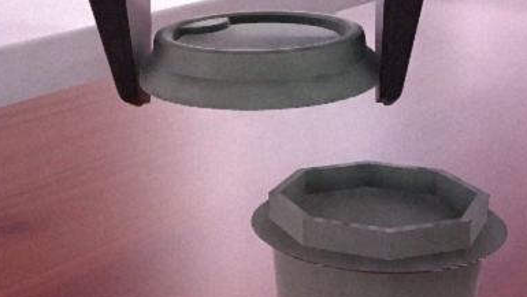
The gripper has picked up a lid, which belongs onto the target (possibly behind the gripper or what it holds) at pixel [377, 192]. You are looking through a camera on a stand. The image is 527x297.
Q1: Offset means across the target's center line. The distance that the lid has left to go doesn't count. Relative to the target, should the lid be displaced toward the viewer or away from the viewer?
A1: Toward the viewer
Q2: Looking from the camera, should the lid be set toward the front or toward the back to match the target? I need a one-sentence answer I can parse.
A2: It should be set toward the front.
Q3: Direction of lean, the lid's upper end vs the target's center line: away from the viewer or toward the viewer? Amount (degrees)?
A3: toward, 1 deg
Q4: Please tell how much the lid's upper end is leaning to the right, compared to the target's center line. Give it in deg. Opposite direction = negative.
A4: -1
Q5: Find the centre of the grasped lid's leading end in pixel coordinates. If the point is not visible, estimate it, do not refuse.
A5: [259, 77]
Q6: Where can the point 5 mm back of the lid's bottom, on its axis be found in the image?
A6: [258, 44]
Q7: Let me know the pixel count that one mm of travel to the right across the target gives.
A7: 7.2
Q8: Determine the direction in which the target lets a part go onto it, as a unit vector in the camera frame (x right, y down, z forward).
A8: [0.02, 0.96, 0.28]
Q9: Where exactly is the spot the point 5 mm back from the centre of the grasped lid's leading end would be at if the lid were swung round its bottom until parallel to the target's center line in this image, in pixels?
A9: [259, 44]
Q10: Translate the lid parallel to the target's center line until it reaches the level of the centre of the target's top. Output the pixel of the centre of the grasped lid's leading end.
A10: [258, 165]
